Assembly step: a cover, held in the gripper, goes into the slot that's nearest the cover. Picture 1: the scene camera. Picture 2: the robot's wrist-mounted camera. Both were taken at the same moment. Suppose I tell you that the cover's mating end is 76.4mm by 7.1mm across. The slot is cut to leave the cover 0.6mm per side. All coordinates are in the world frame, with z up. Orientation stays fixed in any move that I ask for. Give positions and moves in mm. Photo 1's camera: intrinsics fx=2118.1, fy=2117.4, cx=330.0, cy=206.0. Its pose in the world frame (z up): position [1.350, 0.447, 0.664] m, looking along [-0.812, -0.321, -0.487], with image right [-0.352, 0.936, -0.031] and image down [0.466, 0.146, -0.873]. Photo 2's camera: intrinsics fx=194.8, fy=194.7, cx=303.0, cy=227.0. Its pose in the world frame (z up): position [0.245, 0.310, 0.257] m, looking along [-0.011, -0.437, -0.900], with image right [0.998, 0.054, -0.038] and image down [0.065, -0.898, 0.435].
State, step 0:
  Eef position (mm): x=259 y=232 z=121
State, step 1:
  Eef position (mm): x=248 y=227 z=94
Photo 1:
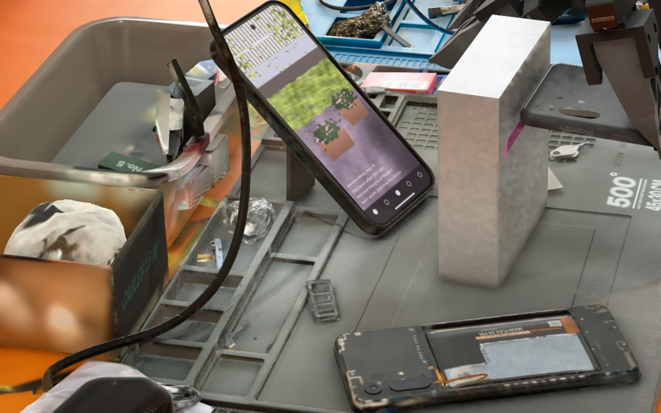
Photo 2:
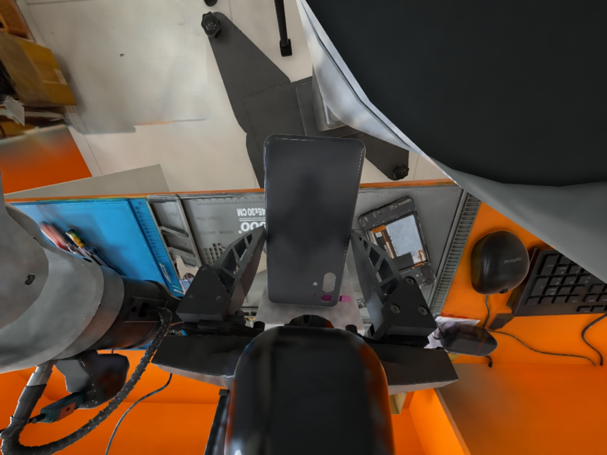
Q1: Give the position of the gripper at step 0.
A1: x=259 y=232 z=121
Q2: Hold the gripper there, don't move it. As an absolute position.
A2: x=248 y=227 z=94
